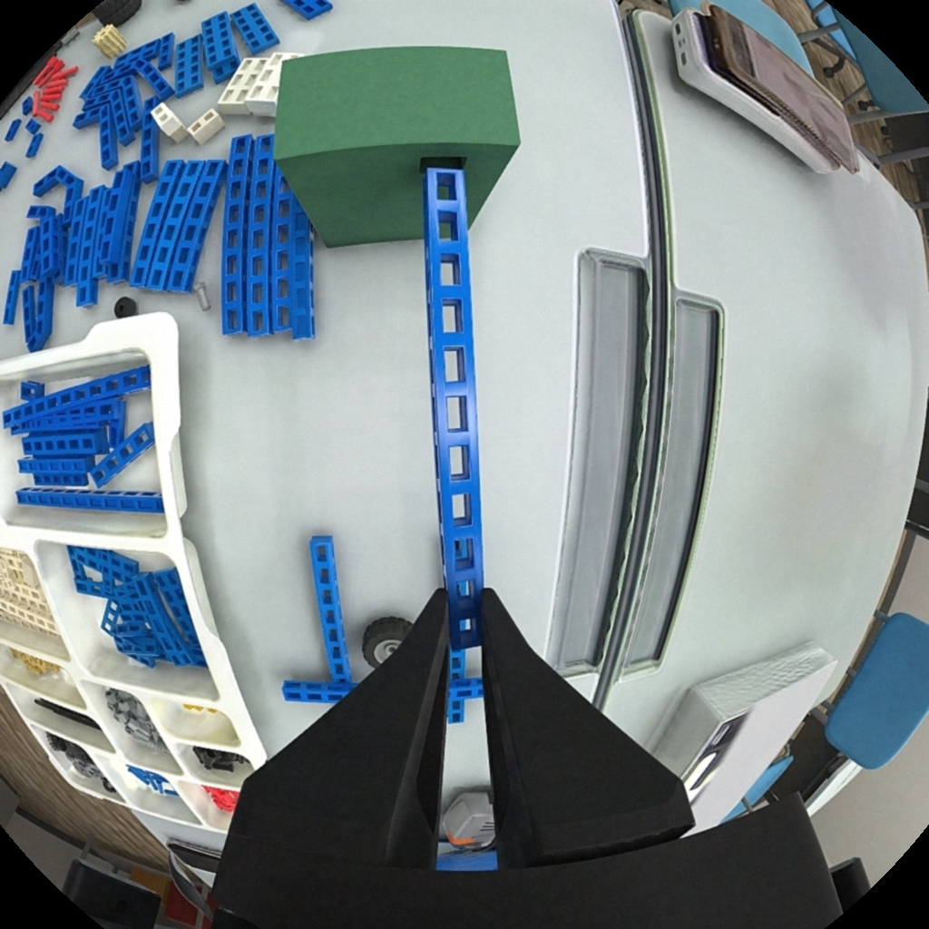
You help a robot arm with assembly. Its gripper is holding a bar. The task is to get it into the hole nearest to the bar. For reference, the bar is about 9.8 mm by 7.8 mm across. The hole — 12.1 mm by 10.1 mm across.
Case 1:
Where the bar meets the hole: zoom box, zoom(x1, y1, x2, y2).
zoom(310, 110, 510, 310)
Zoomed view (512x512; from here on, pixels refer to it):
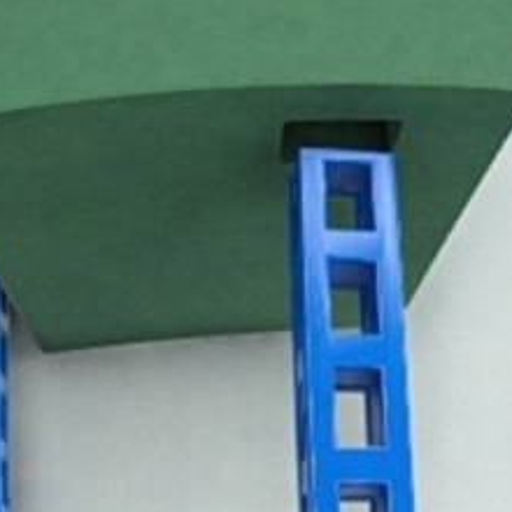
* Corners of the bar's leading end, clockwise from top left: (297, 145), (395, 151), (378, 186), (286, 182)
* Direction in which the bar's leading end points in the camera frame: [-0.05, -0.98, -0.17]
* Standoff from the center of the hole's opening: 4 mm
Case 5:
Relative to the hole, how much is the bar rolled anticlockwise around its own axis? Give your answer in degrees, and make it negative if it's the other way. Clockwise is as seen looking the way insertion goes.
-4
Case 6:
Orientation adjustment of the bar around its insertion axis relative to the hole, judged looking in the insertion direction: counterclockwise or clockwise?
counterclockwise
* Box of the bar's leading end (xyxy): [286, 145, 395, 186]
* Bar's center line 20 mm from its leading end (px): (347, 334)
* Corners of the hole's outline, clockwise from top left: (283, 121), (404, 120), (388, 161), (277, 163)
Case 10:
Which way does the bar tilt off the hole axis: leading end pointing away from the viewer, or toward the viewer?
Away
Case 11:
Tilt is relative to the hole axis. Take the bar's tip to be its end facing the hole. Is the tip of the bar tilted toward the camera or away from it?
away
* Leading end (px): (340, 166)
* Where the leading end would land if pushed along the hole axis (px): (337, 136)
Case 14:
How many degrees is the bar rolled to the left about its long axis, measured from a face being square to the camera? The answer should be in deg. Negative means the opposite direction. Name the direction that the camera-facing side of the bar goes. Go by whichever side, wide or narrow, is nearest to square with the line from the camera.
-12
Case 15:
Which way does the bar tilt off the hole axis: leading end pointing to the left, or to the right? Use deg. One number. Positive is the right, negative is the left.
1
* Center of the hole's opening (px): (338, 141)
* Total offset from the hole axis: 1 mm
